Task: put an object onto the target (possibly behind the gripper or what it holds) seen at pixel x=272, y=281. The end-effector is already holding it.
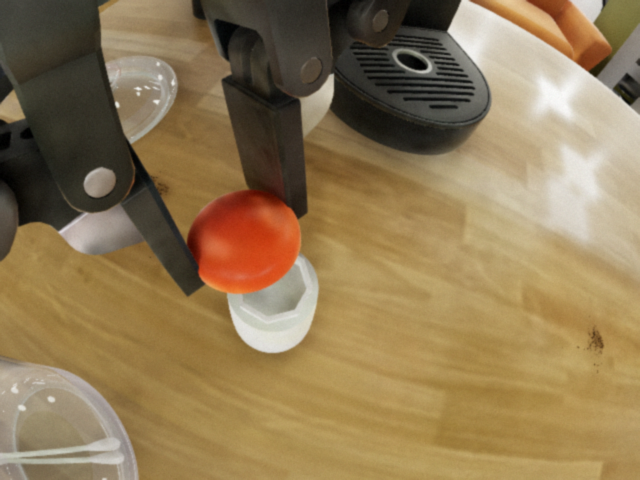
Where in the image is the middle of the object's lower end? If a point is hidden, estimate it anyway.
[244, 243]
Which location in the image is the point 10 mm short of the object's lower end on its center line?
[236, 218]
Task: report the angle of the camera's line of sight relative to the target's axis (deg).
17
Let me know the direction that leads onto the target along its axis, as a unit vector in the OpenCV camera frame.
[-0.14, 0.41, 0.90]
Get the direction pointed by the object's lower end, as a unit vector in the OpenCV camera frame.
[0.02, 0.58, 0.81]
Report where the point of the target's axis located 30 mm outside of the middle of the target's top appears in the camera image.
[273, 240]
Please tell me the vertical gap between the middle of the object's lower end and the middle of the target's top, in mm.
15
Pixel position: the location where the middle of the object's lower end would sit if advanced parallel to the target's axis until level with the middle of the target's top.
[248, 263]
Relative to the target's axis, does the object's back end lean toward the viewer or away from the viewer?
away
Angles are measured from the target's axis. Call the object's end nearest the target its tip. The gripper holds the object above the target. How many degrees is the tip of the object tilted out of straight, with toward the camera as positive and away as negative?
+12°
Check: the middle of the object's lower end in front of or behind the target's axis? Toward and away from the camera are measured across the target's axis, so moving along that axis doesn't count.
behind
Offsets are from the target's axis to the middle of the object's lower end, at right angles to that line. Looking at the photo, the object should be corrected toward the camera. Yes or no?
Yes
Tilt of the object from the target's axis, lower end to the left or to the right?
right
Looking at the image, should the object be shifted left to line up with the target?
No
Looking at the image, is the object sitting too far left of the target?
Yes
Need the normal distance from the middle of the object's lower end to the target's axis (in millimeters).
9
